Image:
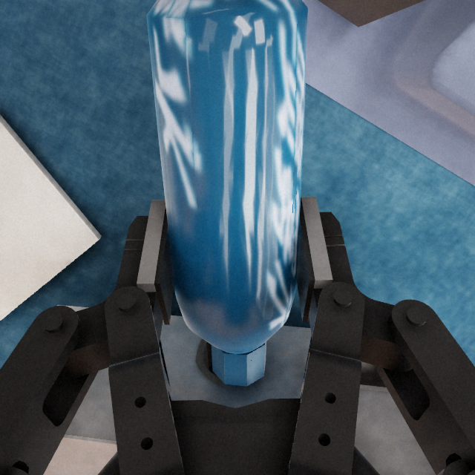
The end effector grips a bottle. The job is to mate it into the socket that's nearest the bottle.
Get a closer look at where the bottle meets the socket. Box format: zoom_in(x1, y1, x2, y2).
zoom_in(130, 160, 420, 450)
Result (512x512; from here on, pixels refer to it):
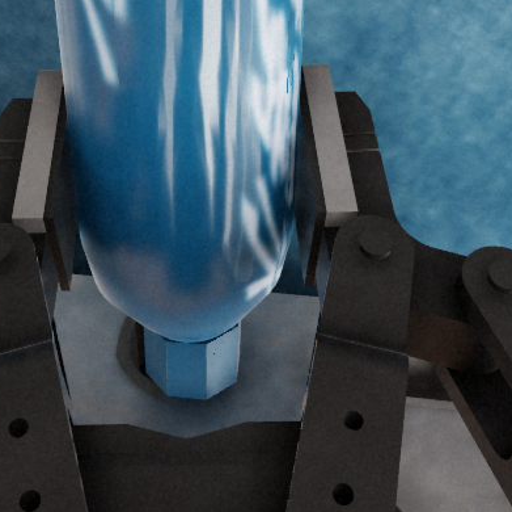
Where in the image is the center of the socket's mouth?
(177, 342)
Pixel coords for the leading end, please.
(193, 363)
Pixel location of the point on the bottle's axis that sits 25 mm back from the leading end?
(190, 276)
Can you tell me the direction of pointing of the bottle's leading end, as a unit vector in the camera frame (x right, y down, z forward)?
[0.02, 0.87, 0.49]
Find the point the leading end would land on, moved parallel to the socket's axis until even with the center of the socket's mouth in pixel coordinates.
(193, 368)
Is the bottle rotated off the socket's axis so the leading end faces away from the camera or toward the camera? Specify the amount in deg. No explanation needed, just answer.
9° toward
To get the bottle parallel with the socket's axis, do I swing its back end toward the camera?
Yes
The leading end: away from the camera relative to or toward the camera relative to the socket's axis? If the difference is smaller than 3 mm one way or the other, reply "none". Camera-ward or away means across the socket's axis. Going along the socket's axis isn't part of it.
Toward
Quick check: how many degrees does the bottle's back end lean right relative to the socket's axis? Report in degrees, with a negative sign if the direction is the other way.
0
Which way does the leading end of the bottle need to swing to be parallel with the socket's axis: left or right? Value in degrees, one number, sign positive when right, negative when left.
0
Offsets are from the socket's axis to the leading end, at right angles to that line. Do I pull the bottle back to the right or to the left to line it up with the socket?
left
